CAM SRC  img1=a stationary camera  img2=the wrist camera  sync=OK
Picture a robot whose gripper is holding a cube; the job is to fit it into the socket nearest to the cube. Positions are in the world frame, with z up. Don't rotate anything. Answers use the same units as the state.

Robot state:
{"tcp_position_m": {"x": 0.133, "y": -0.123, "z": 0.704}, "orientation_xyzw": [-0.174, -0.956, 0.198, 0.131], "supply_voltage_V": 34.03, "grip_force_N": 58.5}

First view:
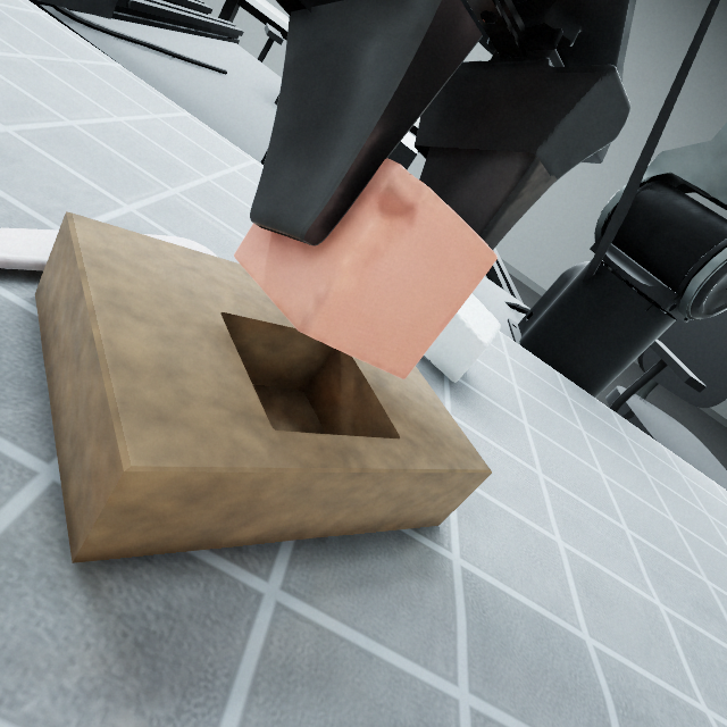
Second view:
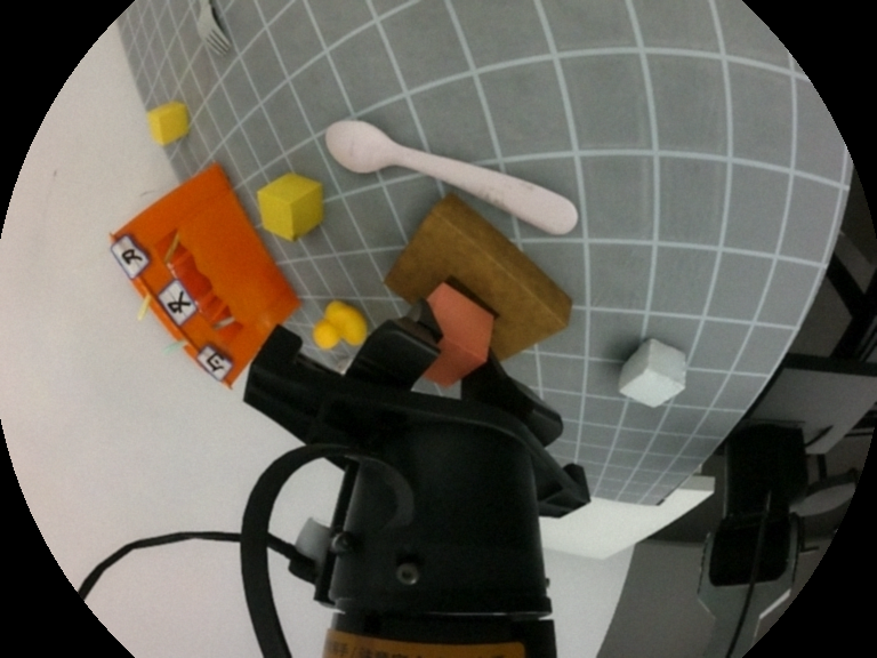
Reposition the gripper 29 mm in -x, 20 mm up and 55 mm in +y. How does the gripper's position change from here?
{"x": -0.029, "y": 0.055, "z": 0.020}
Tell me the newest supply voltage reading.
34.03 V
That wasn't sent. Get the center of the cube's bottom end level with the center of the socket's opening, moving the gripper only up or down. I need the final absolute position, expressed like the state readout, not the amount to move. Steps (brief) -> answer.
Now at {"x": 0.133, "y": -0.123, "z": 0.704}
Move by {"x": 0.000, "y": 0.000, "z": -0.013}
x: 0.133 + 0.000 = 0.133
y: -0.123 + 0.000 = -0.123
z: 0.704 - 0.013 = 0.691
So: {"x": 0.133, "y": -0.123, "z": 0.691}
